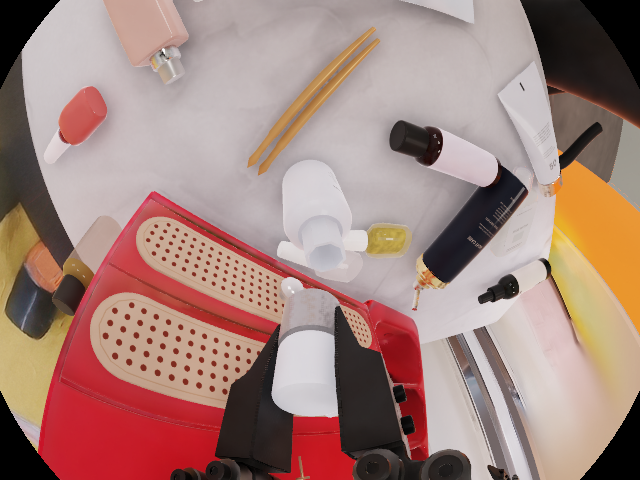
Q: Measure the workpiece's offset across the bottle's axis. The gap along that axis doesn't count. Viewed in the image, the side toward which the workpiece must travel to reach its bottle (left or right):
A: Right

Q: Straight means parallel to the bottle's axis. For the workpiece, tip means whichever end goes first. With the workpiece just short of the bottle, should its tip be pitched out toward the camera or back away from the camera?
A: Out toward the camera

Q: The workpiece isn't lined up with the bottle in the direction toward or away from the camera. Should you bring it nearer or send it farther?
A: Nearer

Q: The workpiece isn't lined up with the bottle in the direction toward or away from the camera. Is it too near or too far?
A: Too far

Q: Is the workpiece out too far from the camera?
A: Yes

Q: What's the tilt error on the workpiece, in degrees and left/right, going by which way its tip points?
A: 5° right
